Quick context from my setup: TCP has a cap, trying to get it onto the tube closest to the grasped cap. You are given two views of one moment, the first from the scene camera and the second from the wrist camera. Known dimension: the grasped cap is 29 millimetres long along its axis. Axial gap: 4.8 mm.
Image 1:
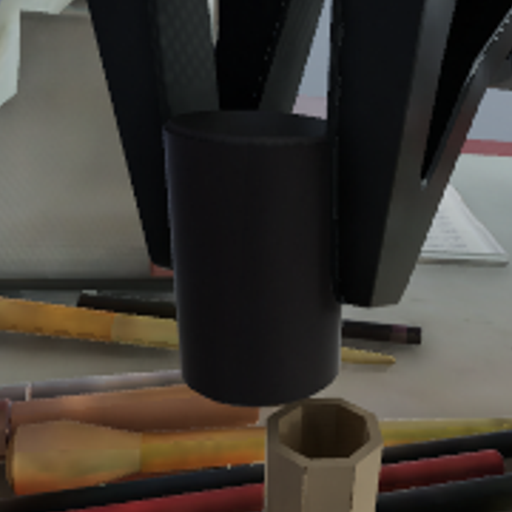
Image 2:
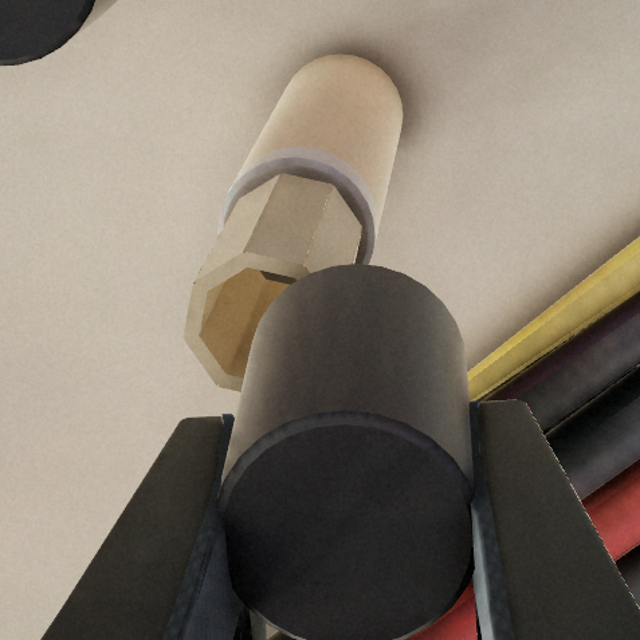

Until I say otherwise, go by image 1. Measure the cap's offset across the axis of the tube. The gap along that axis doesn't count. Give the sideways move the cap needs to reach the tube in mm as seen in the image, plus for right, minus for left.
+7.8 mm

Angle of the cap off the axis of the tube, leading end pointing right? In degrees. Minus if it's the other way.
+2

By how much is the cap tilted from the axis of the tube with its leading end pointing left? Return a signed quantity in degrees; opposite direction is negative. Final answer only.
-2

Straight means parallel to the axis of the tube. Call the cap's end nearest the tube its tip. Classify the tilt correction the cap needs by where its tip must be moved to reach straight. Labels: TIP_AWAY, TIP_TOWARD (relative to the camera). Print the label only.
TIP_AWAY

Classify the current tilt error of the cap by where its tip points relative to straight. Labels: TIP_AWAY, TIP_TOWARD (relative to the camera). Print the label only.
TIP_TOWARD

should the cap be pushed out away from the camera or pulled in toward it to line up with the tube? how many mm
pulled in toward the camera, 5.2 mm

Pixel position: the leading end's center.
(262, 369)

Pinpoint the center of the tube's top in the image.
(324, 429)

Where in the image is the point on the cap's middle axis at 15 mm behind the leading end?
(260, 251)

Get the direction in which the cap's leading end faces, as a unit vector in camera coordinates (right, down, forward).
[-0.07, 0.91, 0.40]

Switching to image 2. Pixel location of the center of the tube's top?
(259, 326)

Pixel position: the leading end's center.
(358, 361)

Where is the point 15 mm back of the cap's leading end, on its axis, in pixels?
(353, 442)

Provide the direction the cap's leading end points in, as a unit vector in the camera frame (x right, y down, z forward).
[0.04, -0.28, 0.96]

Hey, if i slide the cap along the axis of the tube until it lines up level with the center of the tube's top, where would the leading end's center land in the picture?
(362, 340)

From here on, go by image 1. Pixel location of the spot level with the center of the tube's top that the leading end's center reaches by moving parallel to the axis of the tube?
(261, 402)

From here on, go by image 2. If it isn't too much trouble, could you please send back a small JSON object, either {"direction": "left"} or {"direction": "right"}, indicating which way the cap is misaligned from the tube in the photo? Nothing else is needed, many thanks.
{"direction": "right"}
